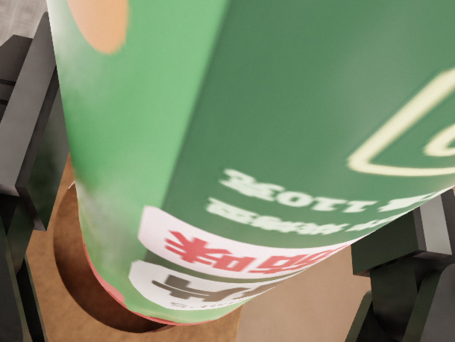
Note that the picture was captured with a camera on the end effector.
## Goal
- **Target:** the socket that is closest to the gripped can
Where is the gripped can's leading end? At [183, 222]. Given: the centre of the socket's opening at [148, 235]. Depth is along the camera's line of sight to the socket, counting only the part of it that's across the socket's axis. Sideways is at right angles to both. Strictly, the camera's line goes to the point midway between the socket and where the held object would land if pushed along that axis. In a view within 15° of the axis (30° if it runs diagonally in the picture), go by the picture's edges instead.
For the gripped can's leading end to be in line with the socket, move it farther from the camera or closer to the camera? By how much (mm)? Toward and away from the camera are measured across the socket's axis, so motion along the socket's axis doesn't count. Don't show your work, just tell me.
closer, 4.0 mm
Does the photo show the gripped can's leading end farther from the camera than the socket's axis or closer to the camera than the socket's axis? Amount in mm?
farther, 4.0 mm
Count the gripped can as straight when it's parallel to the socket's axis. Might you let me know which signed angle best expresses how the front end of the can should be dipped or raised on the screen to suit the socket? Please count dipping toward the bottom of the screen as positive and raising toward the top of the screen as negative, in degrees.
-12.7°
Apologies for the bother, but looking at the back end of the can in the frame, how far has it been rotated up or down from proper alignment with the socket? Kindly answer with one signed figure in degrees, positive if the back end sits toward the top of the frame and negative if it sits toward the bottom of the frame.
+12.7°
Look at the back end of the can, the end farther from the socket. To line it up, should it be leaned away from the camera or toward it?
Away
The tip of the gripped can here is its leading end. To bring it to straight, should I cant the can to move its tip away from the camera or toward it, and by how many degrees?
Tip toward the camera, 10.7°
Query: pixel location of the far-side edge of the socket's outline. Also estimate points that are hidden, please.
[214, 201]
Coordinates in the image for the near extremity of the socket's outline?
[62, 281]
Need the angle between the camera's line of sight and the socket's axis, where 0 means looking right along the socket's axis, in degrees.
23.5 deg
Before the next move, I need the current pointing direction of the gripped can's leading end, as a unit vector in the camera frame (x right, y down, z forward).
[-0.24, 0.46, 0.86]
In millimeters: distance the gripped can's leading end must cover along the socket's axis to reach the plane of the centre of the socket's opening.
22.2 mm
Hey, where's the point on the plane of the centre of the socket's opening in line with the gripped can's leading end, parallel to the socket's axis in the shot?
[158, 235]
